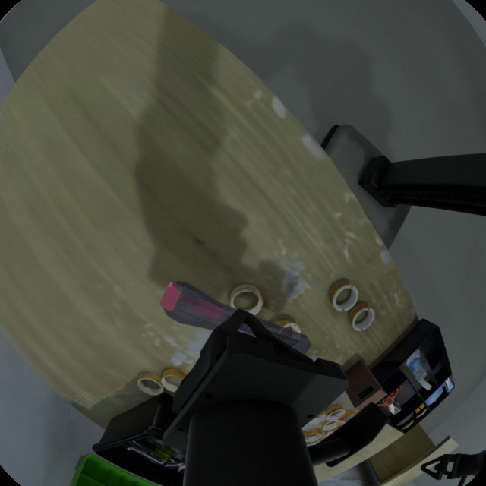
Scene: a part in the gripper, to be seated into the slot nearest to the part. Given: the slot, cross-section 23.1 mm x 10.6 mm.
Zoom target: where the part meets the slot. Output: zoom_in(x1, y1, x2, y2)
zoom_in(230, 260, 420, 450)
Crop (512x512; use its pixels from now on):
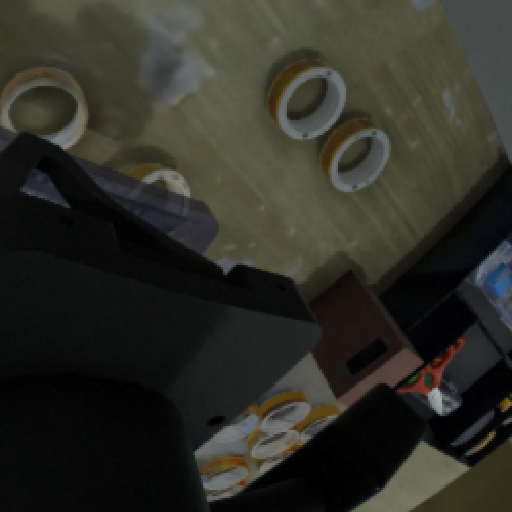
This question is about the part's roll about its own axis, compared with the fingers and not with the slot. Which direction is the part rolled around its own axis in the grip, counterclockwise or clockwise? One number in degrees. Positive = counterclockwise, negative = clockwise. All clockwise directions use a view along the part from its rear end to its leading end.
2
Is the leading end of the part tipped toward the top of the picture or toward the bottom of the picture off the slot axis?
up
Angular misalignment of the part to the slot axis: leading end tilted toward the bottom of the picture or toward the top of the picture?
up
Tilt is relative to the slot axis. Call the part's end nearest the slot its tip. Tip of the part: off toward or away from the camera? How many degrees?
Toward, 2°
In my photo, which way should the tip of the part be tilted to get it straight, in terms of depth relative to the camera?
Away from the camera
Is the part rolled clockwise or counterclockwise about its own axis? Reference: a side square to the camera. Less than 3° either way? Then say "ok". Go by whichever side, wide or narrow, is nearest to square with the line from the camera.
clockwise
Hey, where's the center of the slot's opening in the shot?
(366, 356)
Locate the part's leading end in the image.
(206, 235)
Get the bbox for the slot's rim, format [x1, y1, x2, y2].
[344, 335, 388, 376]
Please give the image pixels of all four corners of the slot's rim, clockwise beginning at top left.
(344, 363), (379, 335), (388, 349), (352, 376)
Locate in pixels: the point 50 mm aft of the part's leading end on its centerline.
(92, 199)
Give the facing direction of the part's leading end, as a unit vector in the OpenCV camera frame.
[0.88, 0.43, 0.20]
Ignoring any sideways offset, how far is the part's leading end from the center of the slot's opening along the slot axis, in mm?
148 mm
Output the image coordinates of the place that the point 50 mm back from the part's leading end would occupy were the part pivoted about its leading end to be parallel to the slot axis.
(118, 164)
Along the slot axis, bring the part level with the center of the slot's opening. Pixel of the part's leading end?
(366, 356)
